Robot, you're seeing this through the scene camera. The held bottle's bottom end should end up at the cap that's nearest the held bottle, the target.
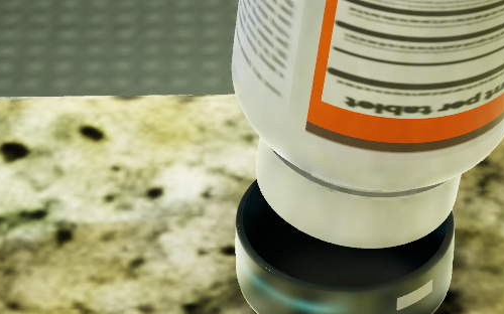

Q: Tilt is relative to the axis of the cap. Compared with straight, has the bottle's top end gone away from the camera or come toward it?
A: Toward

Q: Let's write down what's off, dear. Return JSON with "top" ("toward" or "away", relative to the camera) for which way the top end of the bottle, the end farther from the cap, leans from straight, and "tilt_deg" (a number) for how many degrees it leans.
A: {"top": "toward", "tilt_deg": 3}

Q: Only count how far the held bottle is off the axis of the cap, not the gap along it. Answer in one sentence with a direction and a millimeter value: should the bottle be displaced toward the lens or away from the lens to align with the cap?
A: It should be displaced 5 mm toward the lens.

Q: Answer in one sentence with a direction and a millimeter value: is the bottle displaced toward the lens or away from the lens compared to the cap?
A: It is displaced 5 mm away from the lens.

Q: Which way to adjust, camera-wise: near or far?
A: Near.

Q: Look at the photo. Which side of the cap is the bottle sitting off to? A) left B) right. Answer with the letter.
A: B

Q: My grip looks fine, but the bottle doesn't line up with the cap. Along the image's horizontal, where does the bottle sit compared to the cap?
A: To the right of it.

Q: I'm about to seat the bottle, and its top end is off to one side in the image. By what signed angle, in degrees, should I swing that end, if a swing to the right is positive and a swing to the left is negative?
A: -7°
